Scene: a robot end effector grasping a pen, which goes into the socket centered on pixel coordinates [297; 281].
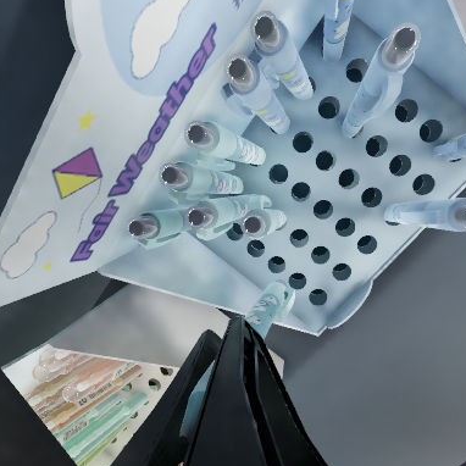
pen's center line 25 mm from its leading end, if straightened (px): (276, 301)
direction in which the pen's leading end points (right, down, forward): [0.29, -0.24, 0.93]
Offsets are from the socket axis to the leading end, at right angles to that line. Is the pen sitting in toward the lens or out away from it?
in
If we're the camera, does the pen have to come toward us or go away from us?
away from us
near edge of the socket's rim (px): (298, 272)
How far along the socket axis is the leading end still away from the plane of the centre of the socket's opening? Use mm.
Unclear at this size: roughly 23 to 48 mm. A closer look would settle it.
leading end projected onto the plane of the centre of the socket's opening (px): (283, 271)
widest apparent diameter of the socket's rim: 19 px
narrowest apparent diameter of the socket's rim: 17 px
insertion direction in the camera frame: [0.20, -0.32, 0.93]
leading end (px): (280, 286)
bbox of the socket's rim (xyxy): [288, 272, 306, 289]
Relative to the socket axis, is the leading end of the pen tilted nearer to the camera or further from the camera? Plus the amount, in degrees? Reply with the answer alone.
4° further
